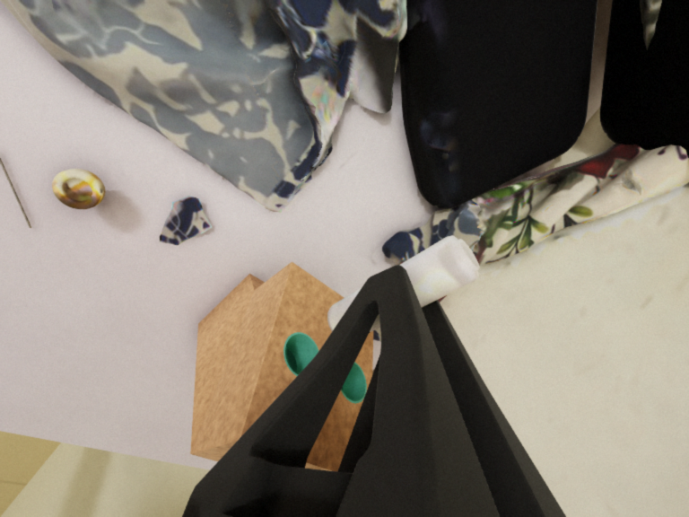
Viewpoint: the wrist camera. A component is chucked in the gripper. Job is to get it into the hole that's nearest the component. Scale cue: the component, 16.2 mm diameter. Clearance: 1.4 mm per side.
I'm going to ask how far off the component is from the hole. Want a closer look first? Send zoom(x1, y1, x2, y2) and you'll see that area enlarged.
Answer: zoom(270, 230, 510, 470)
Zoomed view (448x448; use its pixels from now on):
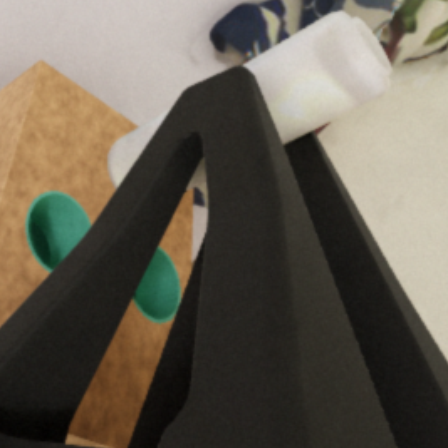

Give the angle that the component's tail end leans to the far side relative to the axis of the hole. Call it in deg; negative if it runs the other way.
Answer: +1.9
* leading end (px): (127, 177)
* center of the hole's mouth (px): (61, 232)
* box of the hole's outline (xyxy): [28, 194, 91, 273]
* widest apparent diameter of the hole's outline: 81 px
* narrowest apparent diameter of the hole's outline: 60 px
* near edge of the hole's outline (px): (32, 247)
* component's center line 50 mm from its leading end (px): (330, 67)
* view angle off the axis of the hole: 42.1 degrees
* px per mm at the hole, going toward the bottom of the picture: 4.2
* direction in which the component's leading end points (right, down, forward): [-0.71, 0.49, 0.51]
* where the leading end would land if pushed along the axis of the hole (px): (52, 215)
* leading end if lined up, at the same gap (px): (138, 195)
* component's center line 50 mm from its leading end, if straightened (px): (330, 74)
